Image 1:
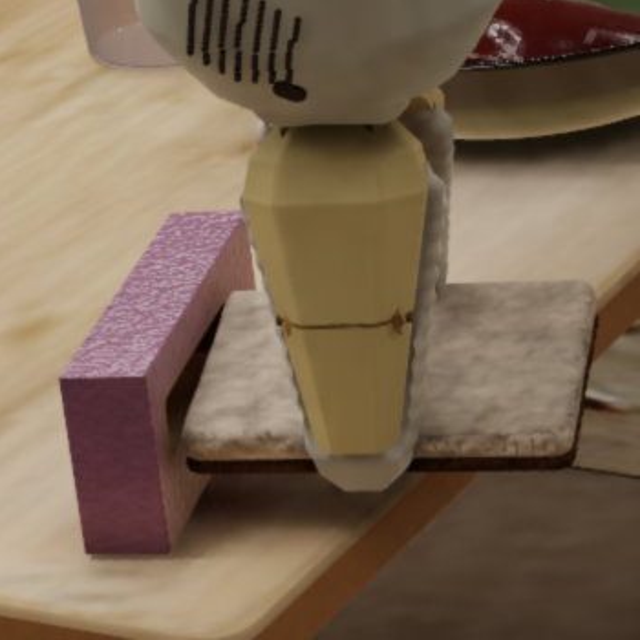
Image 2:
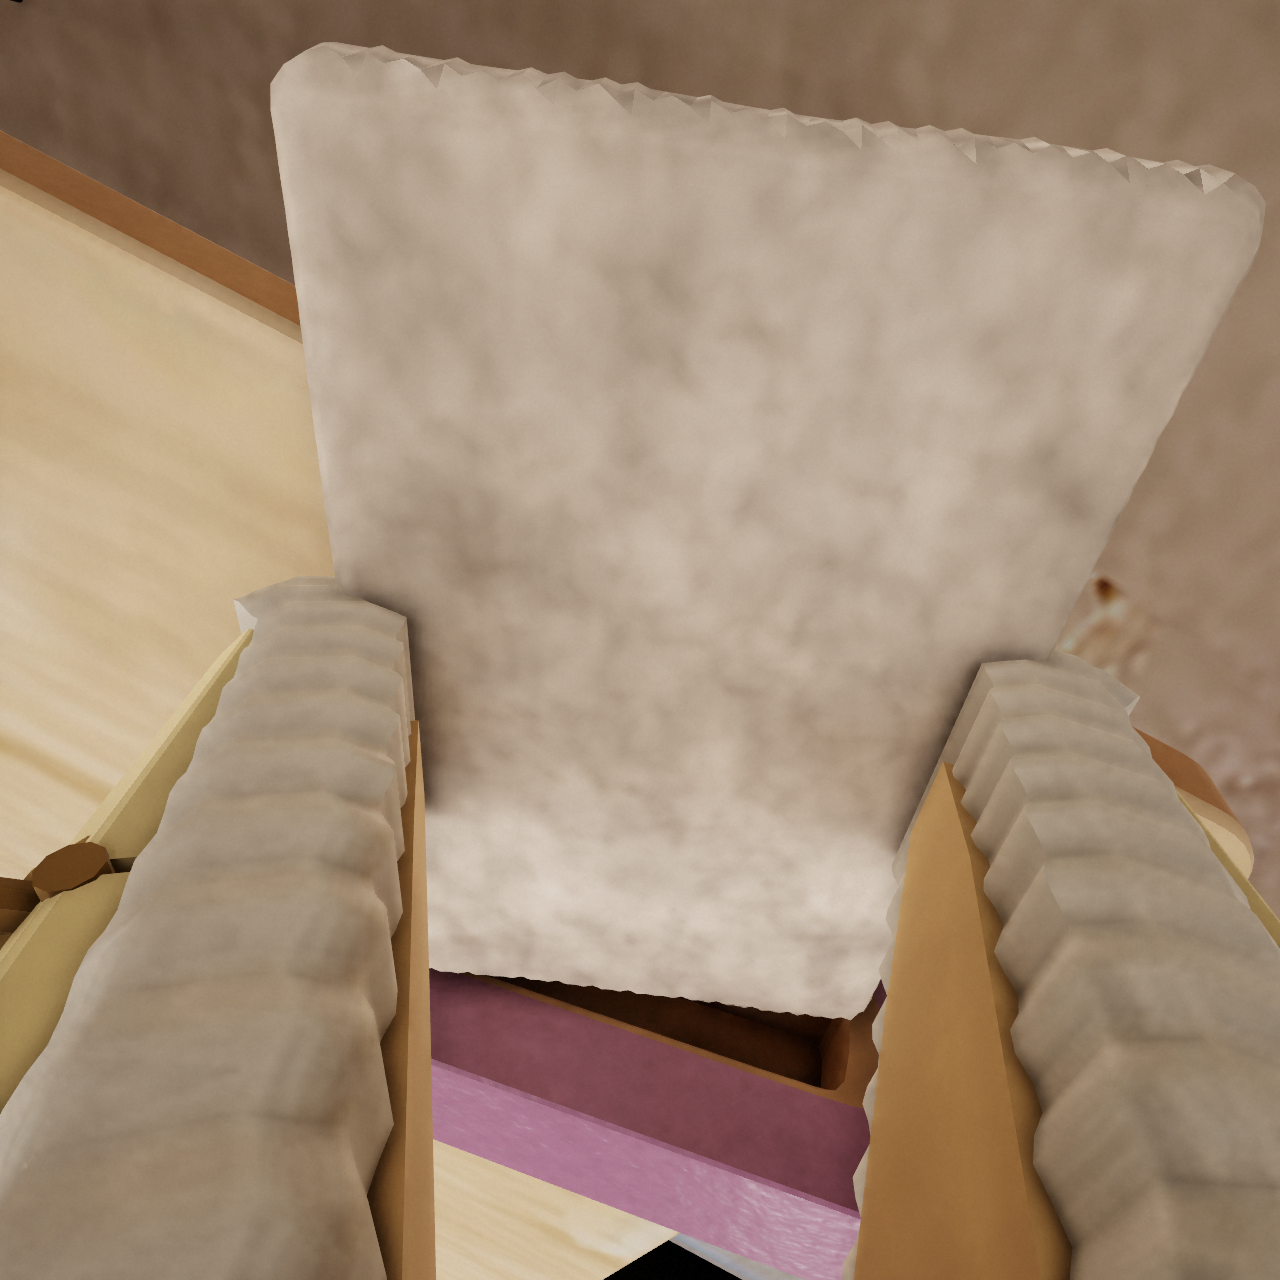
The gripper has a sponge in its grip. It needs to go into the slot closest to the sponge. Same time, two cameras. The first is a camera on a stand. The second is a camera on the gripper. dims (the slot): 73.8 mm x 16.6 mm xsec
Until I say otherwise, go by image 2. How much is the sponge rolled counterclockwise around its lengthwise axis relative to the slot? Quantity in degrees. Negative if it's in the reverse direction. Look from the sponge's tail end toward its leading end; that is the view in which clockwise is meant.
12
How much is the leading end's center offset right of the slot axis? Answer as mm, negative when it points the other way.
2.4
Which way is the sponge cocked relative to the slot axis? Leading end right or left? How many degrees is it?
right, 1°
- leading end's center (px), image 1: [204, 379]
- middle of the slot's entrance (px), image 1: [199, 374]
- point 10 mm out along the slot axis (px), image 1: [234, 373]
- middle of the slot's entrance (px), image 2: [612, 963]
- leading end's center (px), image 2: [628, 958]
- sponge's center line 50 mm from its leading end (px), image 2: [671, 703]
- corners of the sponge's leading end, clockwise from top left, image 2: [422, 896], [840, 945], [856, 1025], [393, 972]
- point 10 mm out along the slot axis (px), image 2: [618, 924]
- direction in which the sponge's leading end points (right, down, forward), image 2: [-0.11, 0.84, 0.54]
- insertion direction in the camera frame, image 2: [-0.12, 0.83, 0.54]
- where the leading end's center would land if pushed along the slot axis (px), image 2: [627, 964]
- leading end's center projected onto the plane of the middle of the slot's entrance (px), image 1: [197, 379]
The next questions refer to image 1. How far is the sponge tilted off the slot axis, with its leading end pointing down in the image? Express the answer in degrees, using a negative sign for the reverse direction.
0
